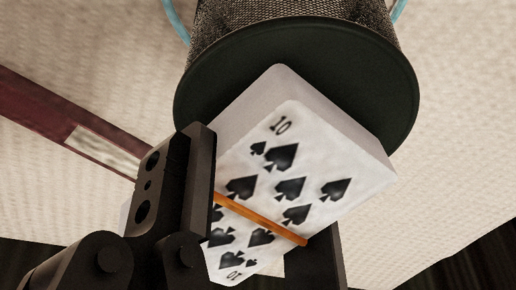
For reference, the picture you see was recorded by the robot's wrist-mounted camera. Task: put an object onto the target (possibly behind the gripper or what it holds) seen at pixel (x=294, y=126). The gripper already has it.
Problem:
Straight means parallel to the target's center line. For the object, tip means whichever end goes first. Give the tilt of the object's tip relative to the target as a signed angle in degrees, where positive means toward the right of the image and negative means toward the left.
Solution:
-8°

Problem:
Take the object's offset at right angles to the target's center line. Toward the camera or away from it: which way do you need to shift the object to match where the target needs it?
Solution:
Toward

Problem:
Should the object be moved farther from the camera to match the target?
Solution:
No

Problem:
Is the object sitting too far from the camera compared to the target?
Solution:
Yes

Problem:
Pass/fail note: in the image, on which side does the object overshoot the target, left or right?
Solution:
Left

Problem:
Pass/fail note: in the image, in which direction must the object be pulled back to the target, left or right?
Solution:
Right

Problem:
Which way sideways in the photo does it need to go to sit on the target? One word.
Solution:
right

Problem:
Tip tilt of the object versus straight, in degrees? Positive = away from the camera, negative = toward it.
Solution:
+6°

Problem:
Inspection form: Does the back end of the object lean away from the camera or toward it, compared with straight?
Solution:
The back end leans 6° toward the camera.

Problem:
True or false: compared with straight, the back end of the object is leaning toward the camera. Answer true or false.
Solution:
true
